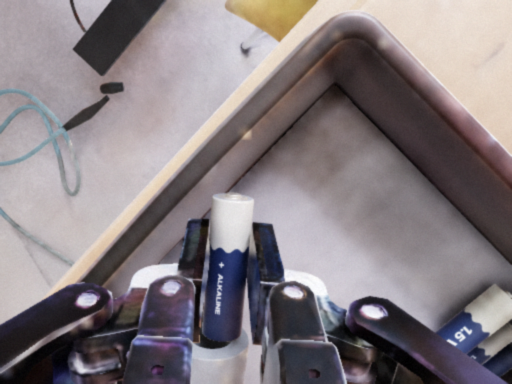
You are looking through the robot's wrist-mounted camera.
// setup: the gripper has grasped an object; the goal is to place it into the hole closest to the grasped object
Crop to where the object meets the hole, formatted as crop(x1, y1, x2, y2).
crop(110, 184, 310, 384)
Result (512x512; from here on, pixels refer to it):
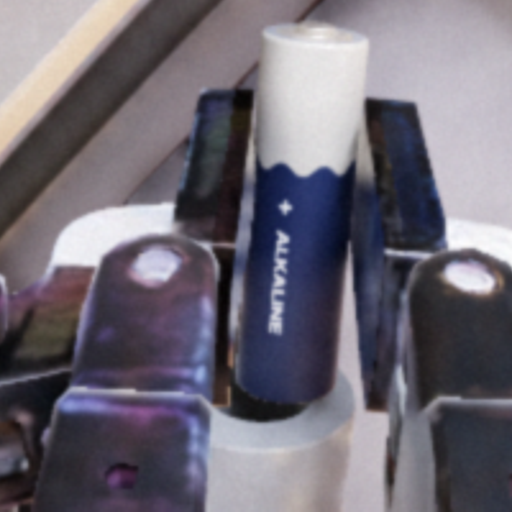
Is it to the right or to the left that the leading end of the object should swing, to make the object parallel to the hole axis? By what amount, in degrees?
0.5° left
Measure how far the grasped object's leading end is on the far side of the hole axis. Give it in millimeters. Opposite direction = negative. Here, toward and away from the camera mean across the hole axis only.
0.3
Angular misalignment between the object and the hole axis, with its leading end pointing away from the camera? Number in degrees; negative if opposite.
-2.7
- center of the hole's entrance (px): [259, 391]
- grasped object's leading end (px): [285, 379]
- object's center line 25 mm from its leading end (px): [300, 208]
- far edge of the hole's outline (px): [262, 362]
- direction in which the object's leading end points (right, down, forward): [-0.09, 0.98, 0.16]
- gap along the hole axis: 1.9 mm
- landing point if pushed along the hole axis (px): [284, 391]
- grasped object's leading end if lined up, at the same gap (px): [260, 378]
